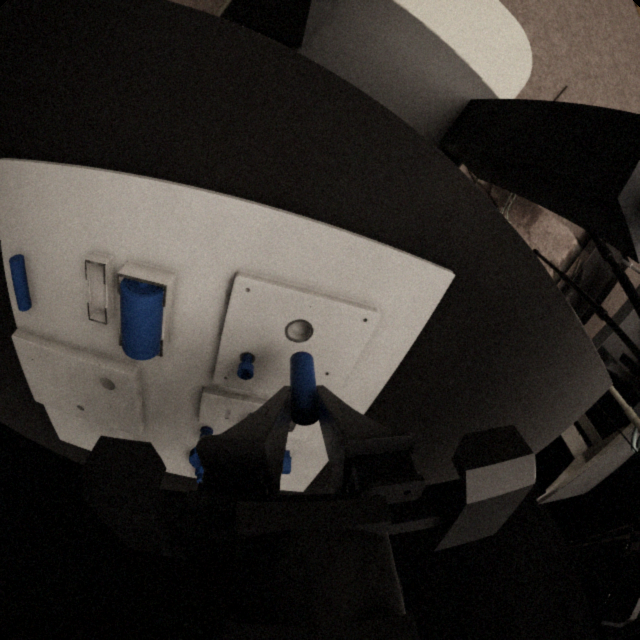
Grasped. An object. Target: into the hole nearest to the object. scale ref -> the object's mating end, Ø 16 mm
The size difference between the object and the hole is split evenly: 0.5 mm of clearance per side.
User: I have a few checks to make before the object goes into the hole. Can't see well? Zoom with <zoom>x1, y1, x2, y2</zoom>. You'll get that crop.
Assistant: <zoom>210, 300, 380, 470</zoom>
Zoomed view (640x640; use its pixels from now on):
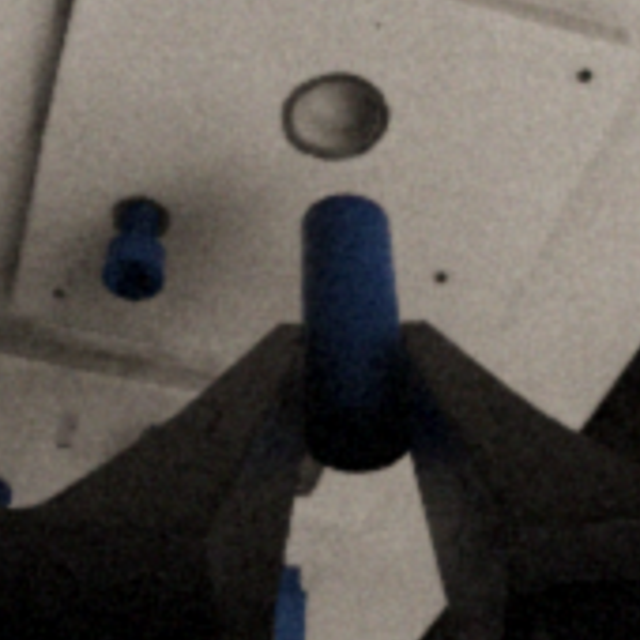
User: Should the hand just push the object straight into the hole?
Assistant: Yes. It's lined up and straight, so slide it straight in.
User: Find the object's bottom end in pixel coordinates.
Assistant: (345, 226)
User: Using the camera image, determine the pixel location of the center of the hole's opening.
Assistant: (335, 117)
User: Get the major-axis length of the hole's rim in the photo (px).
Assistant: 84
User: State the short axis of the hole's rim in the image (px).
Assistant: 67
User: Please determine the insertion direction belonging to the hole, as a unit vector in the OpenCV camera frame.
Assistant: [-0.10, -0.58, 0.81]
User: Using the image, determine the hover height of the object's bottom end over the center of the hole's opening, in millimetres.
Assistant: 32.5
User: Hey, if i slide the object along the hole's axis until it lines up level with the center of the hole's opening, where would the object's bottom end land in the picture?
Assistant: (336, 116)
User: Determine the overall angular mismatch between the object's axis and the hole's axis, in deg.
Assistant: 2
